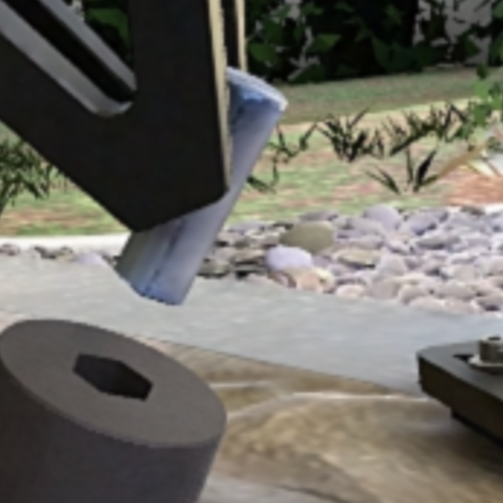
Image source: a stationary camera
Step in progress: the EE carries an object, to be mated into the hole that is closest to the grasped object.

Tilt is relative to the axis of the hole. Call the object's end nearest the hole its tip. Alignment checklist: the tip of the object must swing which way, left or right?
right
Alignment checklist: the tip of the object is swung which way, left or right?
left
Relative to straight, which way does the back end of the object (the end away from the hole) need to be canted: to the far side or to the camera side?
Far side
